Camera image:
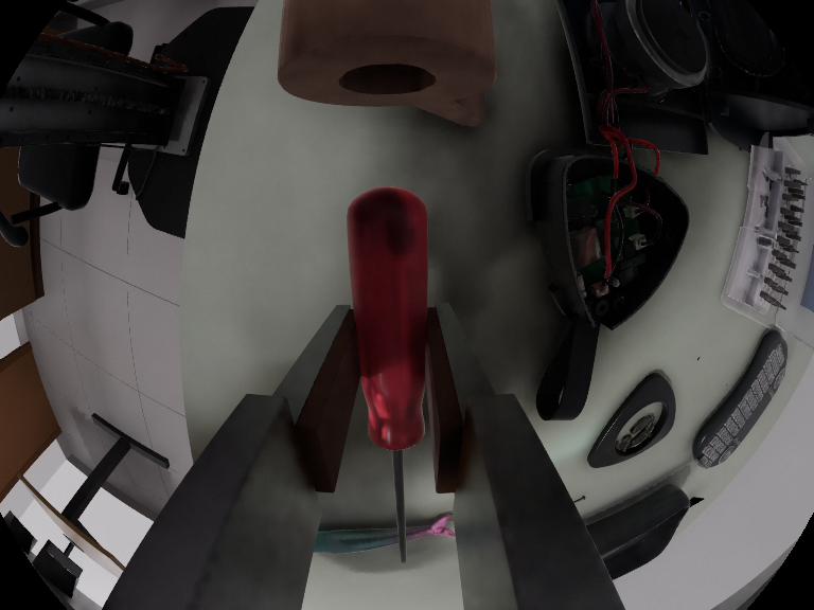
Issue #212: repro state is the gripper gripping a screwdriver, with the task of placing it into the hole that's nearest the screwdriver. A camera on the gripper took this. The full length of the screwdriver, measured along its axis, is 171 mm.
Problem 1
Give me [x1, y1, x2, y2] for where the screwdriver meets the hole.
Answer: [90, 20, 570, 500]
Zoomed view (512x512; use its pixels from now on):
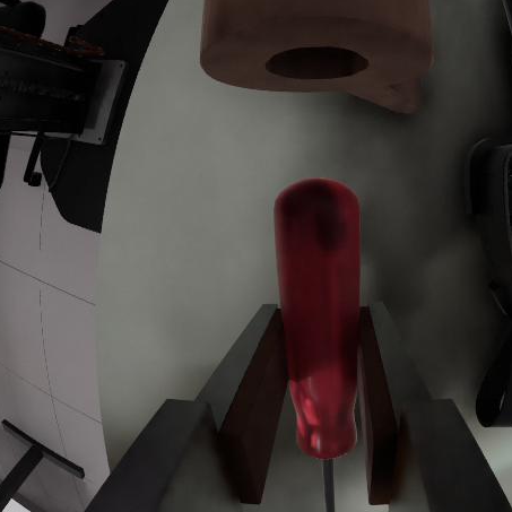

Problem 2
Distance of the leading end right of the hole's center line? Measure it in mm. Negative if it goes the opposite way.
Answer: -0.4

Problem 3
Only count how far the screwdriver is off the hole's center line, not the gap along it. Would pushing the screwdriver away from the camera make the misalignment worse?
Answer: Yes

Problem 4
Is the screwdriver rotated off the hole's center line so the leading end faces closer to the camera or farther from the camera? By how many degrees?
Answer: 1 degree farther

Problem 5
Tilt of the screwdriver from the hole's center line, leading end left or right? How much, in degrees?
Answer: 0 degrees

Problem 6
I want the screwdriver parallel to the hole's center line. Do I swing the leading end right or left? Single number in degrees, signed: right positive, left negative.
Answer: 0
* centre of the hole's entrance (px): (316, 65)
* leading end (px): (315, 177)
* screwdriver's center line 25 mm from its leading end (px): (319, 293)
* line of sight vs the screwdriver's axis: 89 degrees
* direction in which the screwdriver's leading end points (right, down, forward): [-0.02, -0.94, -0.35]
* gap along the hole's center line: 23.7 mm
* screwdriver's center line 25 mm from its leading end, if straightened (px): (318, 293)
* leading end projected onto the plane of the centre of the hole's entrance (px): (314, 68)
